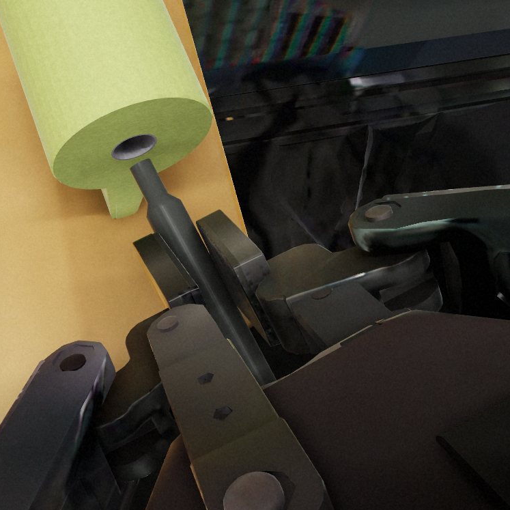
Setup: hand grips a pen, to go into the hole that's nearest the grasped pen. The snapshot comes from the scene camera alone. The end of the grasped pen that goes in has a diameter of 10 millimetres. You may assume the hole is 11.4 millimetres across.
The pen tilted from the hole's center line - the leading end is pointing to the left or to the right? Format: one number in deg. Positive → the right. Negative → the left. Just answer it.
-6
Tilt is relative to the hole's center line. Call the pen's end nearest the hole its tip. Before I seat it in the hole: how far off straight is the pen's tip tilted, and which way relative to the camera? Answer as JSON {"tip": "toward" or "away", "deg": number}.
{"tip": "toward", "deg": 12}
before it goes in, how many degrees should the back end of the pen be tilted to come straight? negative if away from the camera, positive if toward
+12°
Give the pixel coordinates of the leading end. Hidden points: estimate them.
(139, 164)
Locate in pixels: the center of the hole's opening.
(134, 147)
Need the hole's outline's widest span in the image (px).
44
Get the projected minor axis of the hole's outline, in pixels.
19
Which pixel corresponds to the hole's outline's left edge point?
(113, 155)
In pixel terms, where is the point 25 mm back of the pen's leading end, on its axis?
(185, 251)
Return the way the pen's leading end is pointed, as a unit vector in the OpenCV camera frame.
[-0.46, -0.88, 0.10]
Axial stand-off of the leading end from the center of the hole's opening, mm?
5.3 mm
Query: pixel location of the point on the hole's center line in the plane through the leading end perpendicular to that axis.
(141, 165)
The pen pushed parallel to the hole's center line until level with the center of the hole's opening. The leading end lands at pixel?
(132, 146)
